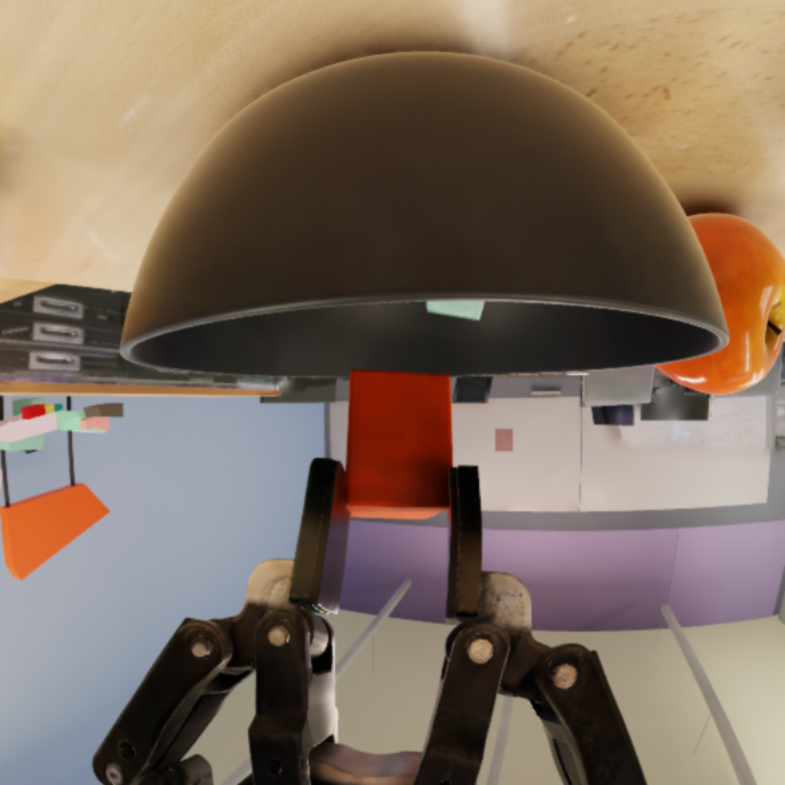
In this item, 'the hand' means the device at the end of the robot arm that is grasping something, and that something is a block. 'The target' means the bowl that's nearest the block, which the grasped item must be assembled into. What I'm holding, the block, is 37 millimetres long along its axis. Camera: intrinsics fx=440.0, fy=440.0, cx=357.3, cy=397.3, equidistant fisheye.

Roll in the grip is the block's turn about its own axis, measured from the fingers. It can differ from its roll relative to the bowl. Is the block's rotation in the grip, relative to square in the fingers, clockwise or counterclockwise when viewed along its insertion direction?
Clockwise

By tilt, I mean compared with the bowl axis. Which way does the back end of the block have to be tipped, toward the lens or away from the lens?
Away from the lens

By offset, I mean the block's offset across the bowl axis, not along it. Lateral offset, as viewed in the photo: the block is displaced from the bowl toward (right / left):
Left

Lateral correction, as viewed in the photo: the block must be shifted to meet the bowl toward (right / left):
Right

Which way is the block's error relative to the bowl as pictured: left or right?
Left
